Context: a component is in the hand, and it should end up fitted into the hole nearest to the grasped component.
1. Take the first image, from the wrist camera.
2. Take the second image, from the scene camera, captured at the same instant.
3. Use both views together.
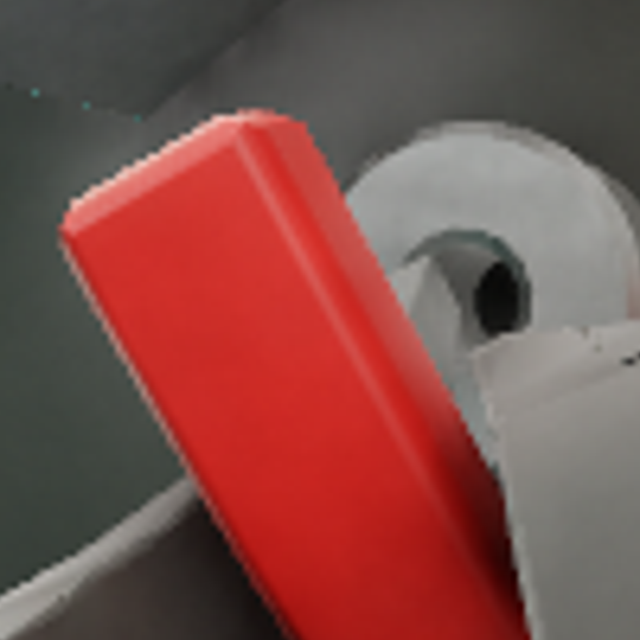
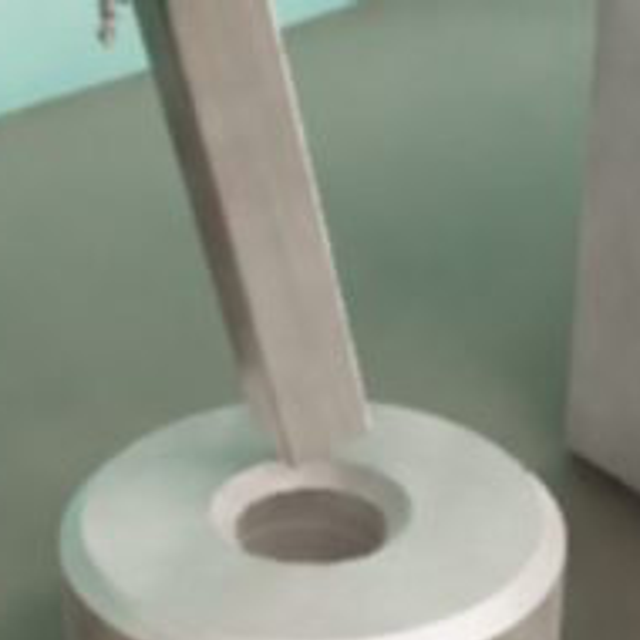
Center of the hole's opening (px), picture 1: (461, 300)
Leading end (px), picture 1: (416, 299)
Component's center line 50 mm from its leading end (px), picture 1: (377, 412)
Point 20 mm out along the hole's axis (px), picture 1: (403, 299)
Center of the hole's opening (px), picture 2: (311, 509)
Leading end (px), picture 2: (312, 428)
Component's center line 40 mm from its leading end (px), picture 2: (213, 49)
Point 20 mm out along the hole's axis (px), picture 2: (310, 300)
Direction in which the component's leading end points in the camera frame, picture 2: [0.21, 0.65, 0.73]
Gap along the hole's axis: 6.0 mm
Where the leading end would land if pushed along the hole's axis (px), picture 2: (312, 488)
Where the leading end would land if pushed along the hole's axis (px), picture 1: (433, 299)

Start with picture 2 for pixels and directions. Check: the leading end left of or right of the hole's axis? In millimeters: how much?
Right, 0.1 mm

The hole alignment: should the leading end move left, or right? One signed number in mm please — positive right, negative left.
-0.1

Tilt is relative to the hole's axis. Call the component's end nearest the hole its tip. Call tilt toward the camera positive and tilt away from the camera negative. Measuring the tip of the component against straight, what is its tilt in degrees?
-16°

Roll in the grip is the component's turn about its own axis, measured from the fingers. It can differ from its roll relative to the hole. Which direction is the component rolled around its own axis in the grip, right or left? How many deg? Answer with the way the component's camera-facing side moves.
Right, 2°

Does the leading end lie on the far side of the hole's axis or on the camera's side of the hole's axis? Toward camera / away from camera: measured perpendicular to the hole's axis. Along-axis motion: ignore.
Far side

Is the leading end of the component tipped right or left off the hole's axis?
Right

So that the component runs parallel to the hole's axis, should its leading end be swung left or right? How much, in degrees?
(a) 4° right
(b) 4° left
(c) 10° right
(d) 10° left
d
